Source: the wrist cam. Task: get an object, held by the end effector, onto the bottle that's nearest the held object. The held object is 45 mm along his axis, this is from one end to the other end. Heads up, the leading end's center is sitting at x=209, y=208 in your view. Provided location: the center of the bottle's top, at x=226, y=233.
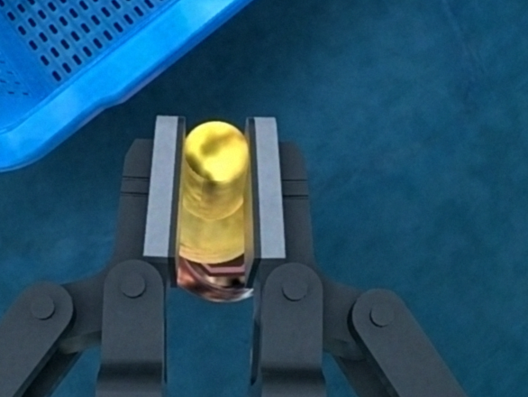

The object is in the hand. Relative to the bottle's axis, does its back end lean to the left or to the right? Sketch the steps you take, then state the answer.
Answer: Leading end at x=209, y=208
30 mm back along its center line: x=213, y=173
If it were straight, that would be at x=209, y=208
The difference has a component of 4.1 px to the right
At about 3.88 px/mm, that's 4.1 / 3.88 = 1.1 mm
Its back end leans asin(1.1 / 30) = 2° that way, so its leading end points to the left
So: right
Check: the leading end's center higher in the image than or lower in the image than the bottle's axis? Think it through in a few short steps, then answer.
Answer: Leading end at x=209, y=208, bottle at x=226, y=233
Gap along the axis ≈ 5.7 mm
Pushed straight on, it lands at x=209, y=208
Its miss has a component of 25.8 px toward the top of the picture
Scale that way ≈ 3.14 px/mm
Offset = 25.8 / 3.14 = 8.2 mm
So: higher
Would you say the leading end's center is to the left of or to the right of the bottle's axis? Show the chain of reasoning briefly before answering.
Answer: Leading end at x=209, y=208, bottle at x=226, y=233
Gap along the axis ≈ 5.7 mm
Pushed straight on, it lands at x=209, y=208
Its miss has a component of 16.9 px to the left
Scale that way ≈ 3.16 px/mm
Offset = 16.9 / 3.16 = 5.3 mm
So: left
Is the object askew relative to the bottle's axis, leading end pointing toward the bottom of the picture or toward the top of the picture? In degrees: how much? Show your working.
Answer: Leading end at x=209, y=208
30 mm back along its center line: x=213, y=173
If it were straight, that would be at x=209, y=208
The difference has a component of 35.4 px toward the top of the picture
At about 3.87 px/mm, that's 35.4 / 3.87 = 9.1 mm
Its back end leans asin(9.1 / 30) = 18° that way, so its leading end points toward the bottom of the picture
So: down, 18°
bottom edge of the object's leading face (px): x=210, y=264
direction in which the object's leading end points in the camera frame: [0.03, 0.48, 0.88]
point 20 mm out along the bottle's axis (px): x=228, y=237
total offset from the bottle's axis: 9.8 mm
